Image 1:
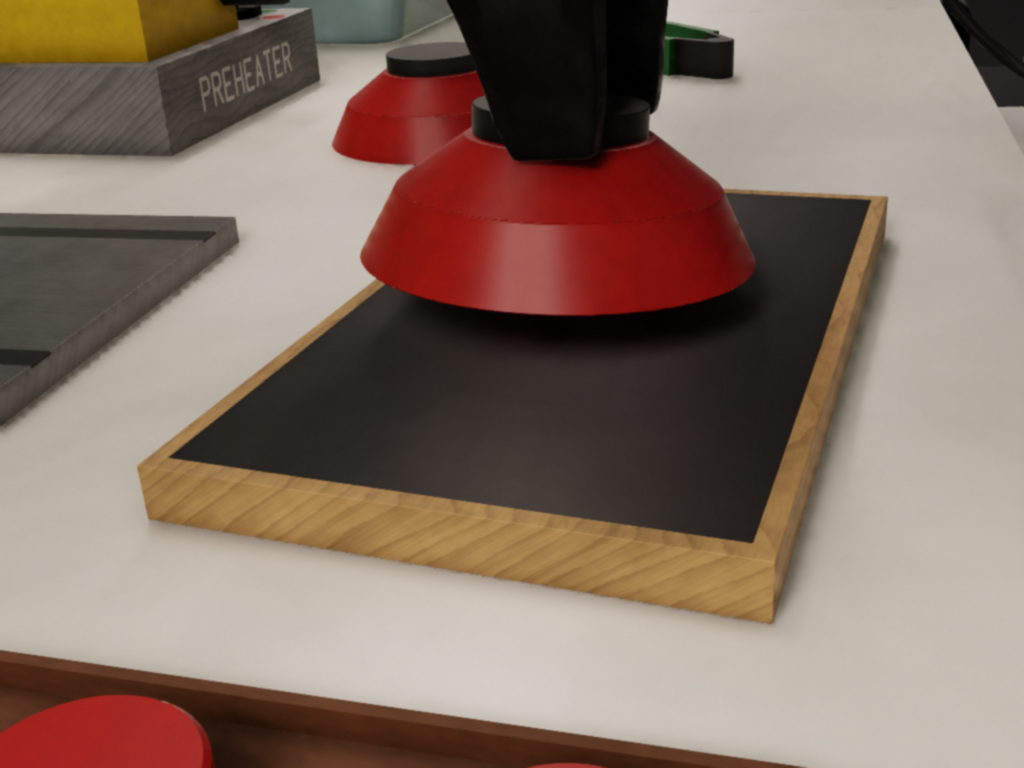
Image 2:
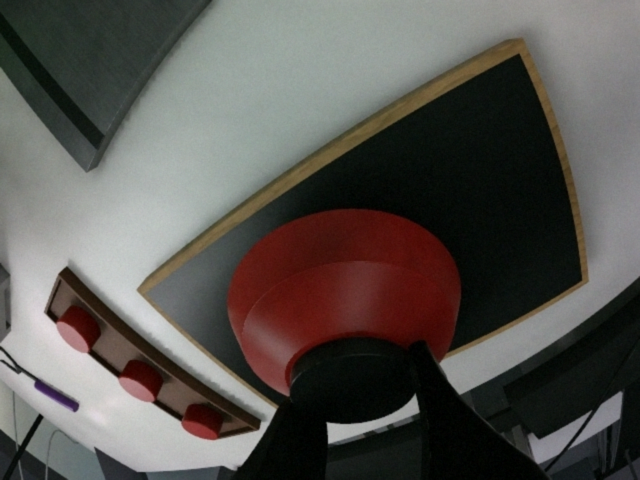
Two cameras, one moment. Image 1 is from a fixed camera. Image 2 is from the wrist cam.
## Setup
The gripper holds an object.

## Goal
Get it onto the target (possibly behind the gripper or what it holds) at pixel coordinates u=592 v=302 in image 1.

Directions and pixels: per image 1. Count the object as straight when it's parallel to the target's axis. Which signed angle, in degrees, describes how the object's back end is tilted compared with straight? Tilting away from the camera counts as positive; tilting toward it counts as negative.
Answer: +3°
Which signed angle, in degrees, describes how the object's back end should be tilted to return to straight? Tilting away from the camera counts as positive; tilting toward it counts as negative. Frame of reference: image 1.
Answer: -3°
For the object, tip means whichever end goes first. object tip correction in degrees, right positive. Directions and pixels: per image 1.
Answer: 4
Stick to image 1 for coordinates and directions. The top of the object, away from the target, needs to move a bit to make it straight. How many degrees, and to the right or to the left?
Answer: 4° to the left
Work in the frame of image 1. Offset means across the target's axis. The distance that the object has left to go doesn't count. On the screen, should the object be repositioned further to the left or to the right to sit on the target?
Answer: It should be repositioned further to the right.
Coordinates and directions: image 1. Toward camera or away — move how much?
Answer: 6.2 mm away from the camera.
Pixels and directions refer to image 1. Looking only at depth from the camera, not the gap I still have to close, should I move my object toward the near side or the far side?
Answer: Toward the far side.
